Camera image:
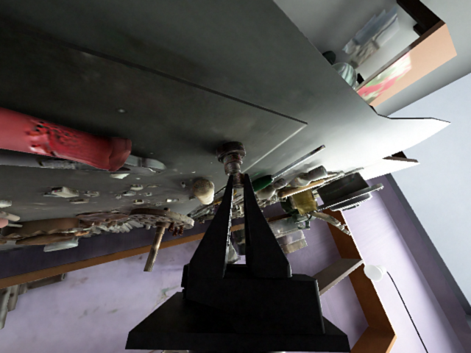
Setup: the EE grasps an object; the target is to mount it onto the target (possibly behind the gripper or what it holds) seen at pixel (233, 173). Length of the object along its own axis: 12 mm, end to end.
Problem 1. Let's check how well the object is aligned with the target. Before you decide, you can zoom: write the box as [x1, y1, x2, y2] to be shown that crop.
[200, 130, 300, 230]
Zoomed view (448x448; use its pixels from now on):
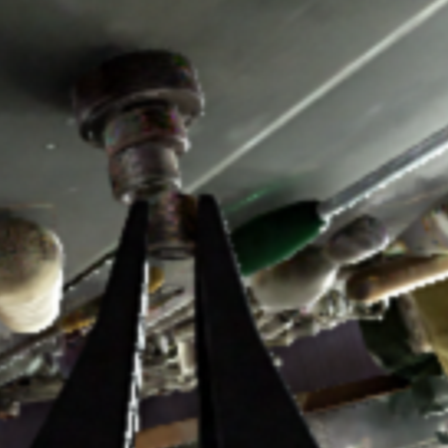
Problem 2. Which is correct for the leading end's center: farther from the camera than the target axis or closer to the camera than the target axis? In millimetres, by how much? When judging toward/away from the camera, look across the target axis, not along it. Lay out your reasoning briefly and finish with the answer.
Leading end at (173, 199), target at (148, 194)
Gap along the axis ≈ 5.5 mm
Pushed straight on, it lands at (167, 176)
Its miss has a component of 13.5 px closer to the camera
Scale that way ≈ 1.58 px/mm
Offset = 13.5 / 1.58 = 8.5 mm
So: 8.5 mm closer
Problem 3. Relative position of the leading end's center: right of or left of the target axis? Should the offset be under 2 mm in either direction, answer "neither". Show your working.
Leading end at (173, 199), target at (148, 194)
Gap along the axis ≈ 5.5 mm
Pushed straight on, it lands at (167, 176)
Its miss has a component of 22.7 px right
Scale that way ≈ 4.52 px/mm
Offset = 22.7 / 4.52 = 5.0 mm
So: Right
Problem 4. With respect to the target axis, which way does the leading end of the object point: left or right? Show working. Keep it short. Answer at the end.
Leading end at (173, 199)
10 mm back along its center line: (172, 245)
If it were straight, that would be at (183, 243)
The difference has a component of 11.3 px left
At about 4.82 px/mm, that's 11.3 / 4.82 = 2.3 mm
Its tail end leans asin(2.3 / 10) = 13° that way, so its leading end points right
So: Right
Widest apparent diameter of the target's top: 70 px
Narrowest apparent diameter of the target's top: 24 px
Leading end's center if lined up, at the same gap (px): (153, 216)
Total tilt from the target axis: 14°
